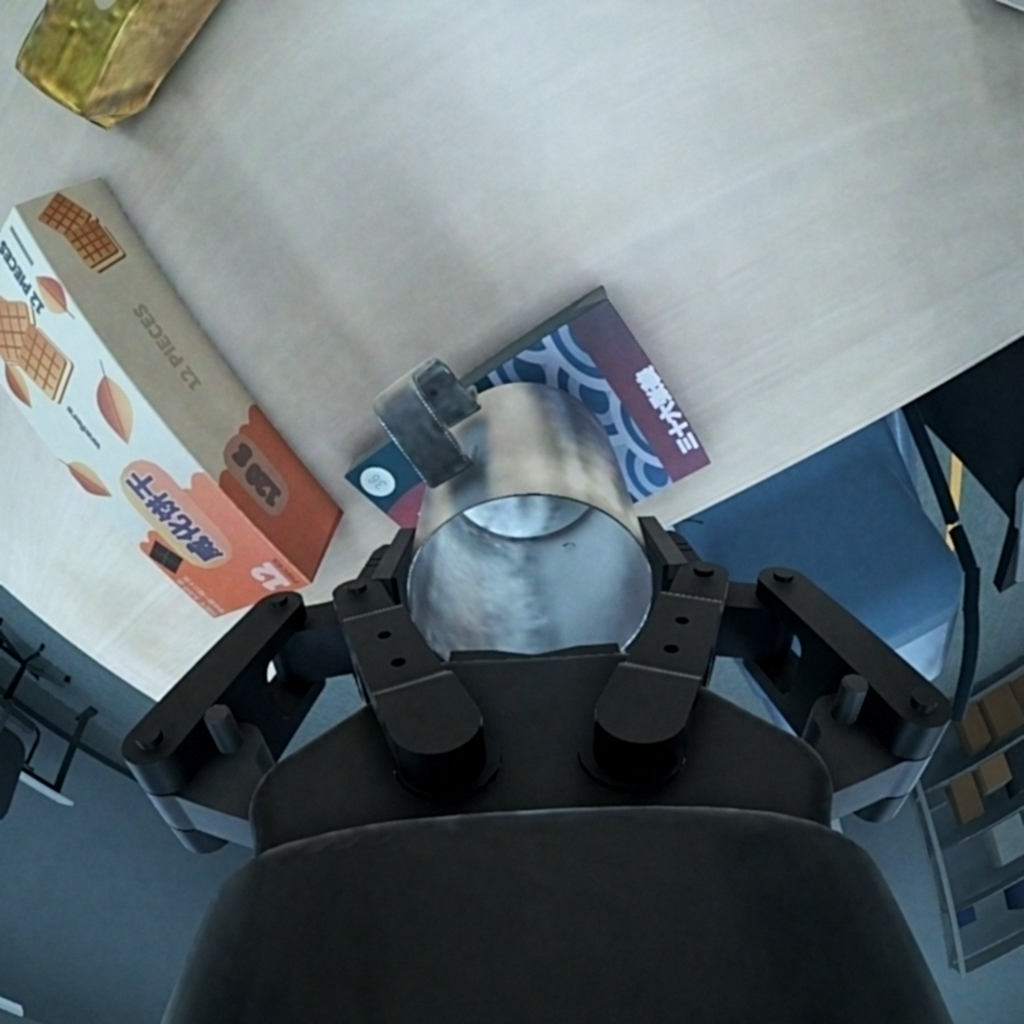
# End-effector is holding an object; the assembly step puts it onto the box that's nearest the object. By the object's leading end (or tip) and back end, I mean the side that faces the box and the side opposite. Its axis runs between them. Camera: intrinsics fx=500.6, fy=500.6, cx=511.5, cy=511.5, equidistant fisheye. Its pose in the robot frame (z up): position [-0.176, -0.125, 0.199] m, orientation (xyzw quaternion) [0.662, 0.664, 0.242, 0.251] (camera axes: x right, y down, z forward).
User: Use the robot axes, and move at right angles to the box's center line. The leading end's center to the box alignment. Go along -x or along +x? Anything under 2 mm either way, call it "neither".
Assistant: +x
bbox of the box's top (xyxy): [342, 293, 711, 587]
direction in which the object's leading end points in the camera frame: [0.00, -0.50, 0.87]
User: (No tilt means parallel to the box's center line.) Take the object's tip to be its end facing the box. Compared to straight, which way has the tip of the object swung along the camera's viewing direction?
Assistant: Away from the camera
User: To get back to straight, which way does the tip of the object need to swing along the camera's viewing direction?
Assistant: Toward the camera
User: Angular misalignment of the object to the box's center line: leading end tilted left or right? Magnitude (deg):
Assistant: left, 1 degree
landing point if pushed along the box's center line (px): (523, 433)
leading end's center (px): (524, 467)
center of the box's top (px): (526, 468)
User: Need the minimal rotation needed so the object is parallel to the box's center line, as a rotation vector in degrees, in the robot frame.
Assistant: [1, 11, 0]
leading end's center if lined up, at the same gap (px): (526, 504)
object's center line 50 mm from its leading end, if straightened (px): (525, 561)
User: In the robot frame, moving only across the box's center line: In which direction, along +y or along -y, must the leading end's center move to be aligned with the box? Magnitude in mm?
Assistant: +y, 1 mm
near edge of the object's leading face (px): (522, 381)
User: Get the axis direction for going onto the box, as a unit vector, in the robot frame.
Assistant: [0.00, 0.00, -1.00]
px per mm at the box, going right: 2.2
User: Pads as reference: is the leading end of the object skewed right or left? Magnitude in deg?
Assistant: 0 degrees
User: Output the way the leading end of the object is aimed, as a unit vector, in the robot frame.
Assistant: [0.19, -0.01, -0.98]
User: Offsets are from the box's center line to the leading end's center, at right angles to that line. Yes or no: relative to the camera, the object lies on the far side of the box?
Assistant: No
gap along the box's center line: 25 mm
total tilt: 11 degrees
